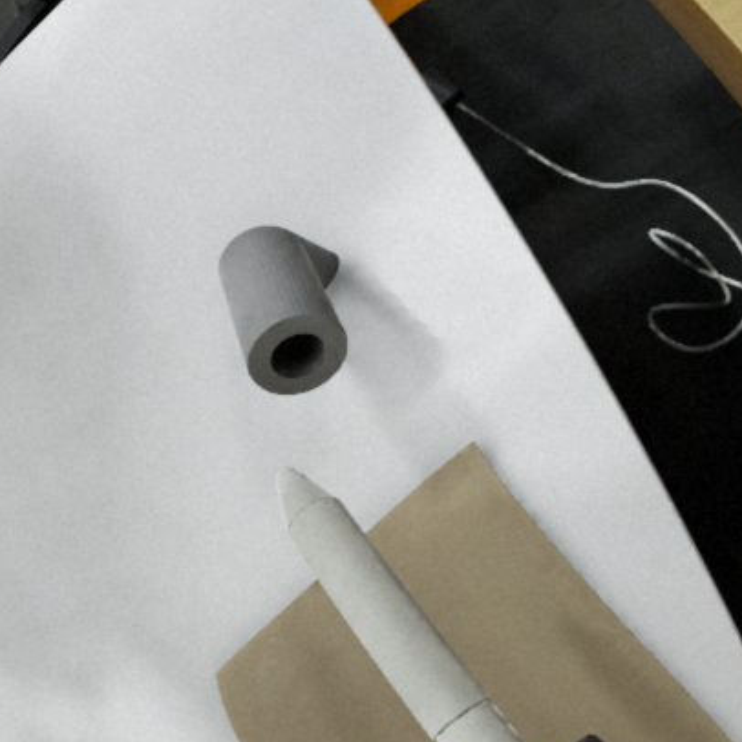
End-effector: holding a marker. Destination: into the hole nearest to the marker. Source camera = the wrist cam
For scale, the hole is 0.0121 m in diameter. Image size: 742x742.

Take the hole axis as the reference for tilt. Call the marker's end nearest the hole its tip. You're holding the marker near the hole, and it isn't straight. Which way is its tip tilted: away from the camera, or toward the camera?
toward

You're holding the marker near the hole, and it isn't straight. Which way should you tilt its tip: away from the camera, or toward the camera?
away

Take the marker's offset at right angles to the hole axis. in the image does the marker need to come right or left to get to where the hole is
right

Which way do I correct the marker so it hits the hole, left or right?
right

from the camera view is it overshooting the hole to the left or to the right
to the left

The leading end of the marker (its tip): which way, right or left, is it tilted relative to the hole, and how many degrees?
Left, 13°

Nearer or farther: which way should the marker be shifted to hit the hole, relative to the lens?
Farther

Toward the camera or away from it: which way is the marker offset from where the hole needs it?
Toward
